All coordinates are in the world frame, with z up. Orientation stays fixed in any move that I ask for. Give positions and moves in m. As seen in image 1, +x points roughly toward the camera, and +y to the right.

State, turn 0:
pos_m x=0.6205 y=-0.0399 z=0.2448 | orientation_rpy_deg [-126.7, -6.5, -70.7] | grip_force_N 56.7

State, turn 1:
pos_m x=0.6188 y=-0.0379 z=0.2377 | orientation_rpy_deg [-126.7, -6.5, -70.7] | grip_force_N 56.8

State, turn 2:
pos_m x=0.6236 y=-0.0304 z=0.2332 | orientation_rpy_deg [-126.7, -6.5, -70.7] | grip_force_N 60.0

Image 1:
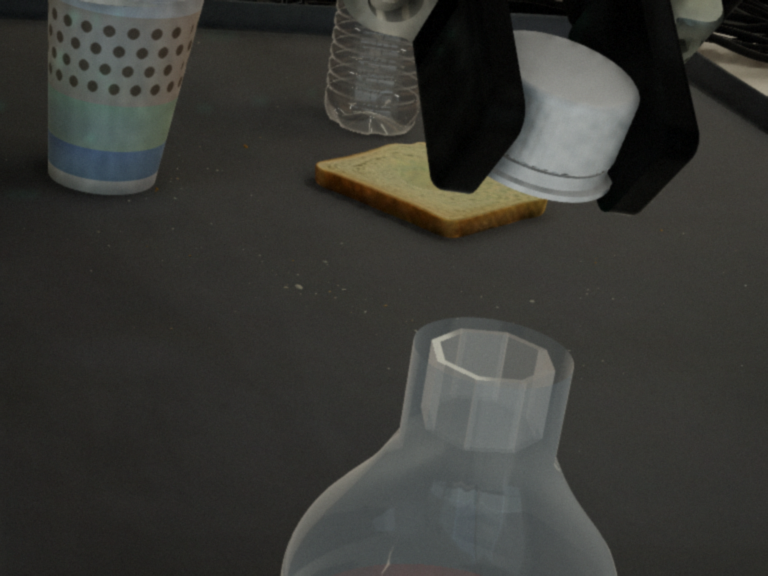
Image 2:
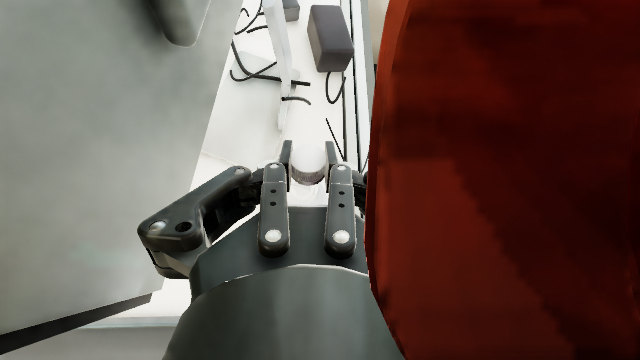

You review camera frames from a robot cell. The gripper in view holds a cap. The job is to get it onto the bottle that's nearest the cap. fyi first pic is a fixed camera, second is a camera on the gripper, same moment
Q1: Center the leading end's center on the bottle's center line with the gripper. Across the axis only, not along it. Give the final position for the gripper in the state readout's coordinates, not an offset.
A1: x=0.6234 y=-0.0305 z=0.2332
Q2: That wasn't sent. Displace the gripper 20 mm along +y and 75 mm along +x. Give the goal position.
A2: x=0.6986 y=-0.0104 z=0.2332
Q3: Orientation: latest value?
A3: [-126.7, -6.5, -70.7]
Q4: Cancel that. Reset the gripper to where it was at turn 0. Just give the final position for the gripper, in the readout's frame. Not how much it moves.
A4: x=0.6205 y=-0.0399 z=0.2448
